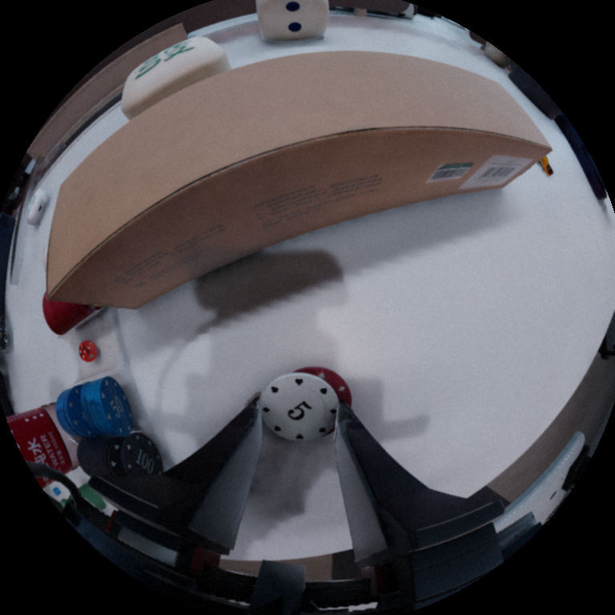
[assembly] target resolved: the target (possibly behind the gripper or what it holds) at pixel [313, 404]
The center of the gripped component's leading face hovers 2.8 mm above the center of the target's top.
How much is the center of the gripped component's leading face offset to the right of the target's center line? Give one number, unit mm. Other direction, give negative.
-7.1
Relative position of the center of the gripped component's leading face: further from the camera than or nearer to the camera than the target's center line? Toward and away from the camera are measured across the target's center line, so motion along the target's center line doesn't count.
Further
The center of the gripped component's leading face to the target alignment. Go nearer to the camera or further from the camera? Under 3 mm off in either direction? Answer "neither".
neither
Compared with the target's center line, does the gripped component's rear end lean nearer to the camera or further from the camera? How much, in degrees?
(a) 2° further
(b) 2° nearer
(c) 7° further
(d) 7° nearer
c
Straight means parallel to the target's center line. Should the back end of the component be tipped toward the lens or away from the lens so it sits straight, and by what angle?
Toward the lens, 7°
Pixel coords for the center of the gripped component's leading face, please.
(299, 407)
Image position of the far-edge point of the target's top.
(313, 436)
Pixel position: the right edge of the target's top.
(352, 403)
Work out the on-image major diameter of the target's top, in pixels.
77 px
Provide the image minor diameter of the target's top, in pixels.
68 px
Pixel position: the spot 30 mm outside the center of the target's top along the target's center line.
(315, 433)
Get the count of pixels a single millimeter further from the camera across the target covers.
1.8
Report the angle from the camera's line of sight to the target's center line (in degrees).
23°
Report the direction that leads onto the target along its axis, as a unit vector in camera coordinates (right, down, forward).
[0.00, 0.04, 1.00]
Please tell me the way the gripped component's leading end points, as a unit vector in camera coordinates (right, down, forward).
[0.03, -0.08, 1.00]
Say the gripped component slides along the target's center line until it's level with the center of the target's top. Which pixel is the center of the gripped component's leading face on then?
(299, 405)
